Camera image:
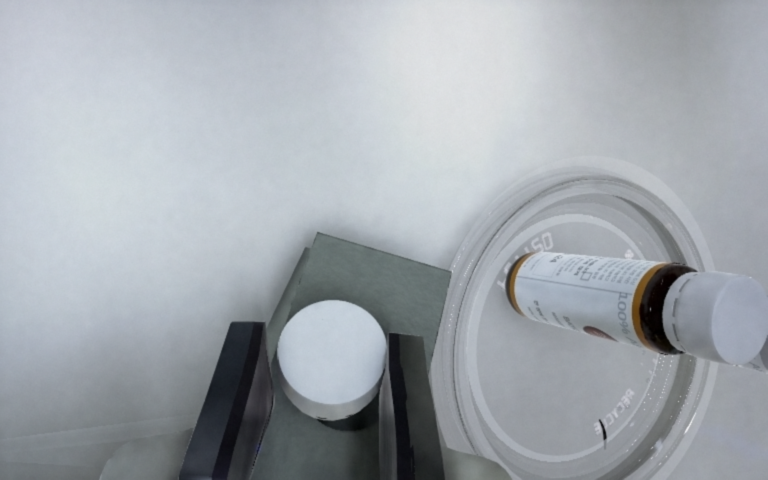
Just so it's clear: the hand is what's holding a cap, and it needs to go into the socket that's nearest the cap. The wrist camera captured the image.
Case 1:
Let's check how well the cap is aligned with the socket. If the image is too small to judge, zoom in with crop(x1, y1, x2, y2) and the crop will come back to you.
crop(160, 210, 430, 480)
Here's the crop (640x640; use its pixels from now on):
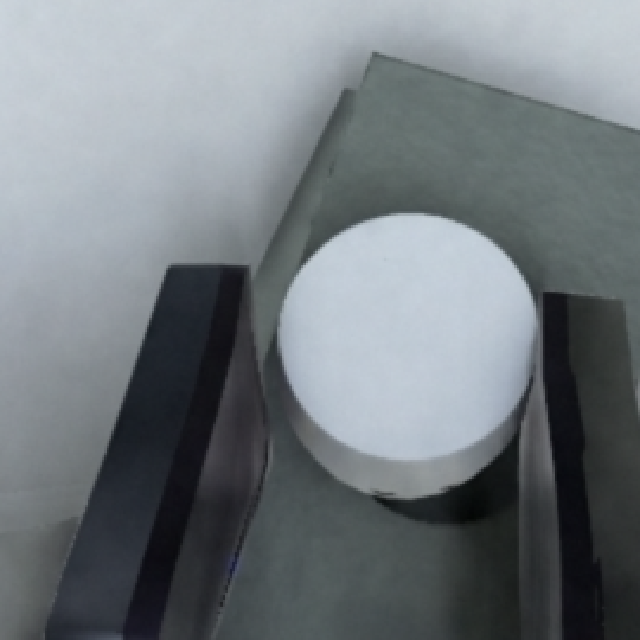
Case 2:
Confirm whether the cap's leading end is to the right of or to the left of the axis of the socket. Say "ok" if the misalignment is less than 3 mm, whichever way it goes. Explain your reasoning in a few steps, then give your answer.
Leading end at (406,382), socket at (447,403)
Gap along the axis ≈ 15.5 mm
Pushed straight in, it lands at (400,414)
Its miss has a component of 46.4 px to the left
Scale that way ≈ 9.98 px/mm
Offset = 46.4 / 9.98 = 4.6 mm
So: left
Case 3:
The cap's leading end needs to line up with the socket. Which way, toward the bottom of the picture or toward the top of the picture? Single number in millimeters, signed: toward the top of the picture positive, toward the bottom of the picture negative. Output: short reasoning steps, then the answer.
Leading end at (406,382), socket at (447,403)
Gap along the axis ≈ 15.5 mm
Pushed straight in, it lands at (400,414)
Its miss has a component of 12.2 px toward the bottom of the picture
Scale that way ≈ 10.1 px/mm
Offset = 12.2 / 10.1 = 1.2 mm
So: 1.2
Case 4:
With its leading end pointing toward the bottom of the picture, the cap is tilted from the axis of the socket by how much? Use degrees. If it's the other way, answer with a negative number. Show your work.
Leading end at (406,382)
10 mm back along its center line: (409,344)
If it were straight, that would be at (410,356)
The difference has a component of 12.4 px toward the top of the picture
At about 11.99 px/mm, that's 12.4 / 11.99 = 1.0 mm
Its back end leans asin(1.0 / 10) = 6° that way, so its leading end points toward the bottom of the picture
So: 6
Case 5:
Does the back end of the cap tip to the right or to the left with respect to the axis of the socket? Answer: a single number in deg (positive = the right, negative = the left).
-1
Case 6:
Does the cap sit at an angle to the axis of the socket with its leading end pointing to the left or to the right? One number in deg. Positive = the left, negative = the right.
-1
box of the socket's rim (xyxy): [330, 290, 561, 524]
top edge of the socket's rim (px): (450,290)
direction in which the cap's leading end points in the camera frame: [-0.11, 0.51, 0.85]
